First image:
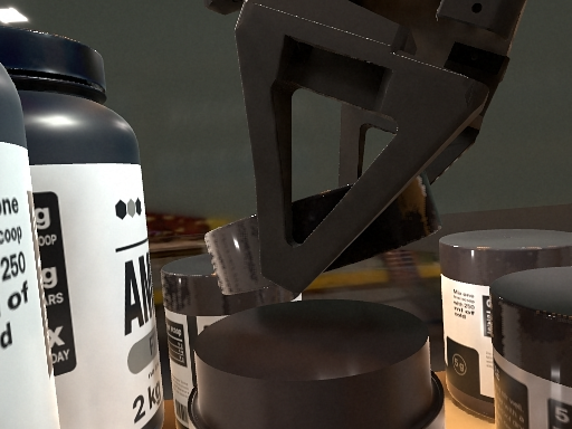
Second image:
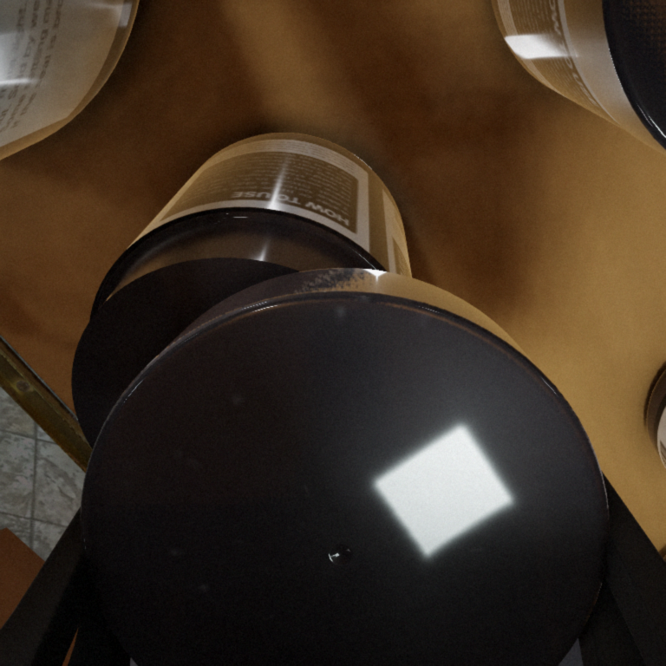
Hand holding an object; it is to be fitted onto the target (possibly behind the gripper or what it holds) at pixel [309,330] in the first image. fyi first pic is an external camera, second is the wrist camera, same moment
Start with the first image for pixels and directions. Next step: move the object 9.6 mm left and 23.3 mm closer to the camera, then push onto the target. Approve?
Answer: No. Tilt the object's tail end 13° right and 6° closer to the camera, pivoting on its leading end. Then make that move, and push it straight on.
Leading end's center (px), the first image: [329, 258]
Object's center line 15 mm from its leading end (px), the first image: [318, 223]
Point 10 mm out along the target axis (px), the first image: [307, 303]
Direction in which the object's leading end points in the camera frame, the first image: [0.29, 0.96, -0.04]
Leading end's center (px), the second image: [343, 483]
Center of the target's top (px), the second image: [242, 415]
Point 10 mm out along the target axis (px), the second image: [235, 442]
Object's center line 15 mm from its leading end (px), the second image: [341, 523]
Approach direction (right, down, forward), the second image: [0.05, -0.50, 0.87]
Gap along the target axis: 21.8 mm
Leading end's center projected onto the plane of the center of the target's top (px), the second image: [346, 419]
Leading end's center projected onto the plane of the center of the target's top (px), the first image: [333, 310]
